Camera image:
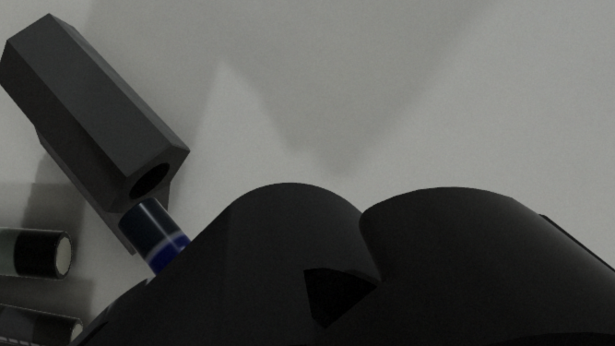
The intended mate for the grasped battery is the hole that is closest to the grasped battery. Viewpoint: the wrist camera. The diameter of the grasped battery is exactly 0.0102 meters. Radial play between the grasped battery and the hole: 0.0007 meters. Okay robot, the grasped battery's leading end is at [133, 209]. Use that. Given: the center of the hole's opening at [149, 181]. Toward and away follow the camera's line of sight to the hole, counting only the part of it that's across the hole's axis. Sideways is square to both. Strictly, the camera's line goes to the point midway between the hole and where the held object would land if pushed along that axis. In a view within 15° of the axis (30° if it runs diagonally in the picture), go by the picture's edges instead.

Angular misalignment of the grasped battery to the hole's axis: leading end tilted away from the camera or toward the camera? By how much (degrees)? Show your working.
If it were straight, the grasped battery would be seen about 73° from end-on
It's seen about 73° from end-on
Its tail end leans 73 - 73 = 0°
Final answer: 0°
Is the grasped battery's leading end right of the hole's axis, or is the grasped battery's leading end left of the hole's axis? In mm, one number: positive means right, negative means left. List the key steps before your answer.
Leading end at [133, 209], hole at [149, 181]
Gap along the axis ≈ 3.1 mm
Pushed straight in, it lands at [124, 198]
Its miss has a component of 30.3 px left
Scale that way ≈ 4.55 px/mm
Offset = 30.3 / 4.55 = 6.7 mm
Final answer: -6.7
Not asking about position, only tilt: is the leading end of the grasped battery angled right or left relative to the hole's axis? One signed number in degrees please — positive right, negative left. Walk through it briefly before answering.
Leading end at [133, 209]
10 mm back along its center line: [162, 244]
If it were straight, that would be at [162, 244]
The difference has a component of 0.7 px left
At about 4.77 px/mm, that's 0.7 / 4.77 = 0.1 mm
Its tail end leans asin(0.1 / 10) = 1° that way, so its leading end points right
Final answer: +1
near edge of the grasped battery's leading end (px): [127, 203]
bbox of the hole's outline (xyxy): [128, 162, 169, 199]
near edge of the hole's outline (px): [144, 174]
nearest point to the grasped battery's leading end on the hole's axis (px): [158, 191]
